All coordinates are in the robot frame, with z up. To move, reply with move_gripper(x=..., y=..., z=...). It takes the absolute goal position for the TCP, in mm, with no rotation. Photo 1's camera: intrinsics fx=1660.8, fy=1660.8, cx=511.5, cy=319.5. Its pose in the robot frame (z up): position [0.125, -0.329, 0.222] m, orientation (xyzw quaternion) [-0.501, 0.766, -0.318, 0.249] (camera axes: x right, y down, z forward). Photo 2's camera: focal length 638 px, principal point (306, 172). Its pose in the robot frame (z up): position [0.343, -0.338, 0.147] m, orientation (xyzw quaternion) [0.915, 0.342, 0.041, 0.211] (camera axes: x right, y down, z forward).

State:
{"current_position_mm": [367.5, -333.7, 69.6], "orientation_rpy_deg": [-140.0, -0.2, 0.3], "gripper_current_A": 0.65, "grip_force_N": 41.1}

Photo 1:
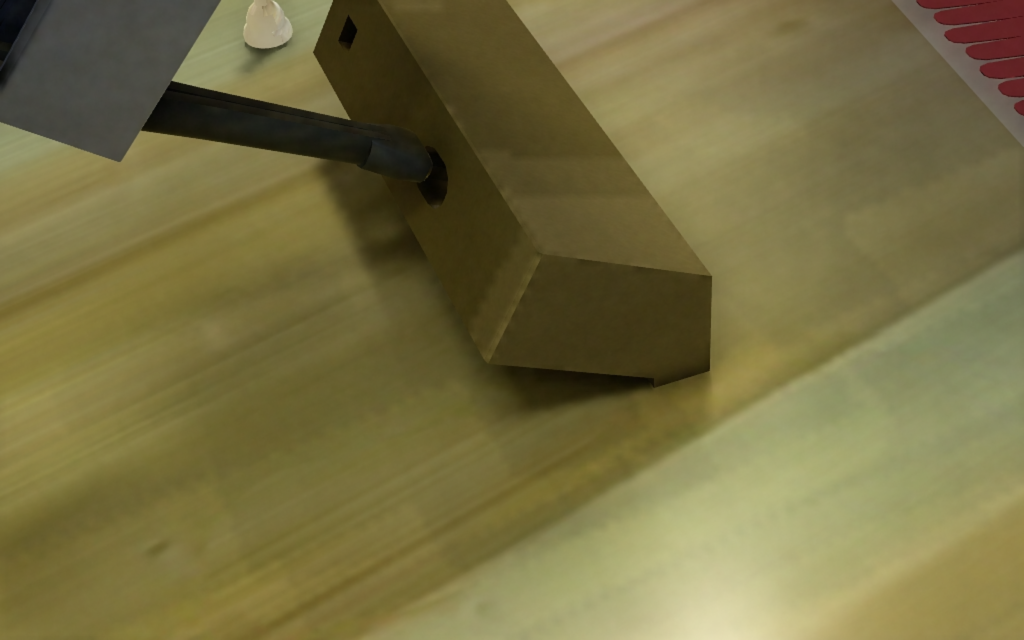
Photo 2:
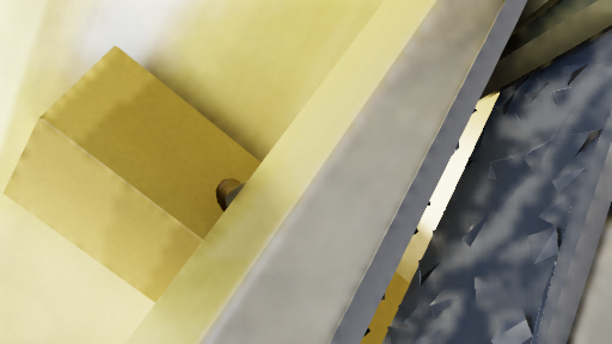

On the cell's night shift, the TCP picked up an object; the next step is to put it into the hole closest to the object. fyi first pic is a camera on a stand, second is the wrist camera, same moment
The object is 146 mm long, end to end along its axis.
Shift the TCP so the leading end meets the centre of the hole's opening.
move_gripper(x=366.5, y=-334.7, z=65.4)
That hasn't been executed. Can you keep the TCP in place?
move_gripper(x=367.5, y=-333.7, z=69.6)
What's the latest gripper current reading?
0.65 A
